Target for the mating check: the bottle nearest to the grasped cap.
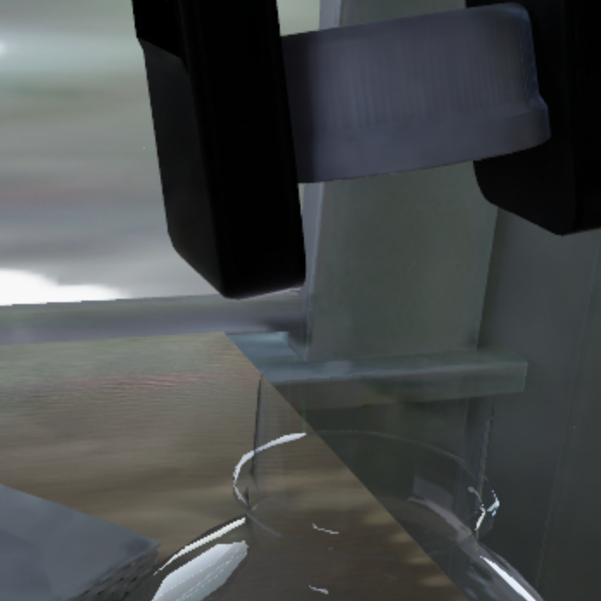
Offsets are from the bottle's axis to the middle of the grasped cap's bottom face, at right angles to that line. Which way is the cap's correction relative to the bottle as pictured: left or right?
Right
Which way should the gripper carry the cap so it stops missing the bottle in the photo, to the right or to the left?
It should carry it to the right.
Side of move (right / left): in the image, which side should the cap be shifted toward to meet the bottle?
Right
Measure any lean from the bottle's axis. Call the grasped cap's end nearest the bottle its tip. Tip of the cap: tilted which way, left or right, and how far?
14° to the right
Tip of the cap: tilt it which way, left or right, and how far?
14° to the left
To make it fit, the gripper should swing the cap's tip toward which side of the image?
Left
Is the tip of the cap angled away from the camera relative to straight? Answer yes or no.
no
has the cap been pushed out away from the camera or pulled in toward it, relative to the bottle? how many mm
pulled in toward the camera, 2.0 mm
